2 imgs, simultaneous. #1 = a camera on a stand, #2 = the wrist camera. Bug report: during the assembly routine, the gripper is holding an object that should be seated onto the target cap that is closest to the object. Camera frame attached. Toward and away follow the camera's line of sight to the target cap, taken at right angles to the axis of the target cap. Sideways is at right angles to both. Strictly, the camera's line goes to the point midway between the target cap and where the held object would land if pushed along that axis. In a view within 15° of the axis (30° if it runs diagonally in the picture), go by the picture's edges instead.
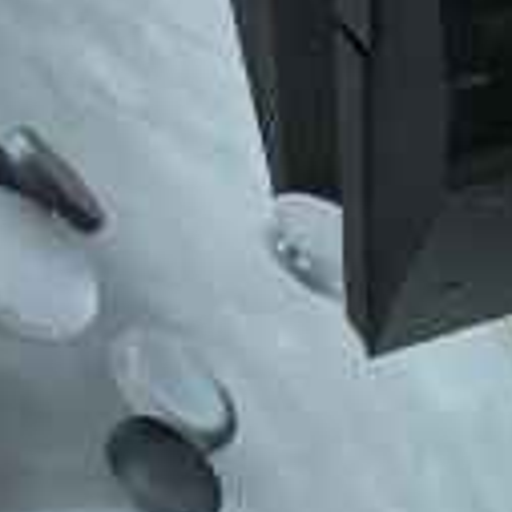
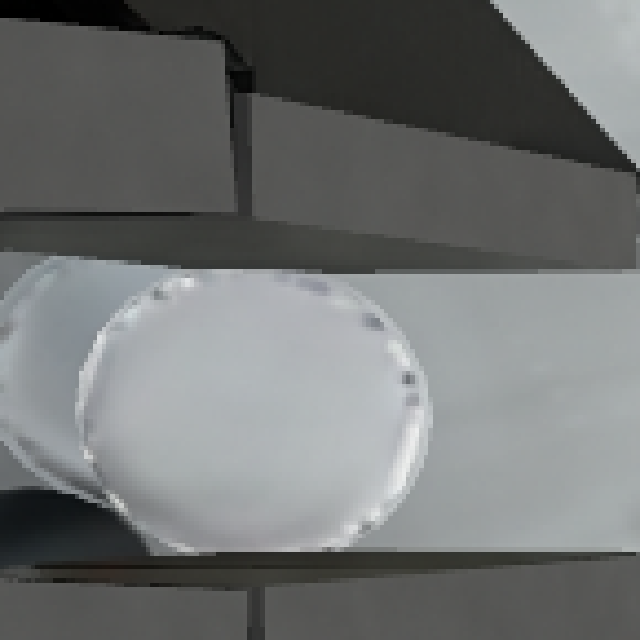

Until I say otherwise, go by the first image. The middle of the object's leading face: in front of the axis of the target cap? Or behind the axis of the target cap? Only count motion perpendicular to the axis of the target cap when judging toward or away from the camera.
behind

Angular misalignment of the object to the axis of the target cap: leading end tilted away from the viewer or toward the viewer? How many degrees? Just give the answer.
away, 9.9°

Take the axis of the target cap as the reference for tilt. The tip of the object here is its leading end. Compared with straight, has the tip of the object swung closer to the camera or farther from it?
farther
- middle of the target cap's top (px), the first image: (184, 382)
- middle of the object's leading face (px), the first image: (331, 259)
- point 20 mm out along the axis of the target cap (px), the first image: (292, 287)
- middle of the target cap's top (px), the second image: (147, 376)
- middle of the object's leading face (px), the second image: (261, 413)
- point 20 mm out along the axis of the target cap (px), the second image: (221, 405)
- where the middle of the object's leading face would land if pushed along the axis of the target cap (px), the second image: (161, 374)
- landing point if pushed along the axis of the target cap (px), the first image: (189, 384)
